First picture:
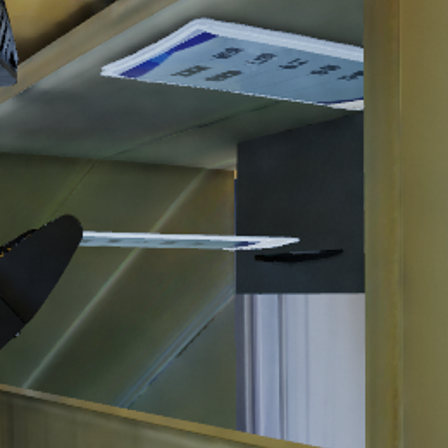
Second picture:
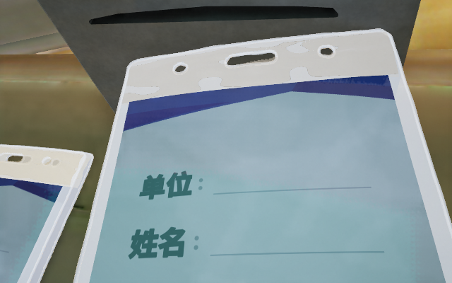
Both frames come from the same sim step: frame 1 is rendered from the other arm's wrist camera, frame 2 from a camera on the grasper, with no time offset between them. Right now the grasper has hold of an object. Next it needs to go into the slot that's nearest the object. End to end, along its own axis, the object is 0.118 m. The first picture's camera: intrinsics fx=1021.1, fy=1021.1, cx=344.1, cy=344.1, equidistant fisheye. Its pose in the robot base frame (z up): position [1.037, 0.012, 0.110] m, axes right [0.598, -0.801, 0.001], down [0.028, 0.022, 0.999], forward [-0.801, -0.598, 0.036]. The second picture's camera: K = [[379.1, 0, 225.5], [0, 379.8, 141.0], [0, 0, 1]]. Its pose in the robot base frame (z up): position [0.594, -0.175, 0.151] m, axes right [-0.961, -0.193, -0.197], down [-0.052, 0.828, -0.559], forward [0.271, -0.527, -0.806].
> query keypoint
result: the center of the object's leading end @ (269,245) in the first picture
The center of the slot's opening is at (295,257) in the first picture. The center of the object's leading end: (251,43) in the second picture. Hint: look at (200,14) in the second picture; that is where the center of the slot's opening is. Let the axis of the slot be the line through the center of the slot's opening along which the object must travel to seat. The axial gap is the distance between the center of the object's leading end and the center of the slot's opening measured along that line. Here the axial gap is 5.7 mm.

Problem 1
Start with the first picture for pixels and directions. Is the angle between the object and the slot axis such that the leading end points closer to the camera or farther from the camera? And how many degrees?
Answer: 9 deg closer
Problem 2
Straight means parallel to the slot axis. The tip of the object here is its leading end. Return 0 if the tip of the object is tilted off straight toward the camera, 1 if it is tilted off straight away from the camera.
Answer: 0
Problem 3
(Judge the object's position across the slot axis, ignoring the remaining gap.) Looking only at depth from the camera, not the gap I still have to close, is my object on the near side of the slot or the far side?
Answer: It's on the far side.
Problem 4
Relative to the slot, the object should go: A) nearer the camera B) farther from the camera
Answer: A
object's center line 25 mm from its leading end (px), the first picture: (221,243)
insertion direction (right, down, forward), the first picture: [0.80, -0.02, 0.60]
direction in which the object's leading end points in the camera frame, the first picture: [0.89, -0.01, 0.46]
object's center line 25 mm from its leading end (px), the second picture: (251,113)
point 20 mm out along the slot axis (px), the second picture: (183,64)
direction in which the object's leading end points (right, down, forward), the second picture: [0.03, -0.83, 0.56]
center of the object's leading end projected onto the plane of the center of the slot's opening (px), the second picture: (254,30)
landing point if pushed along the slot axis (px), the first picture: (279,245)
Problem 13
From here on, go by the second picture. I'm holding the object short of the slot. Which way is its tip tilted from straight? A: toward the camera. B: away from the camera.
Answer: B
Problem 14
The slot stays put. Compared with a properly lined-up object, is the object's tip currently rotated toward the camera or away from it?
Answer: The tip is rotated 4° away from the camera.
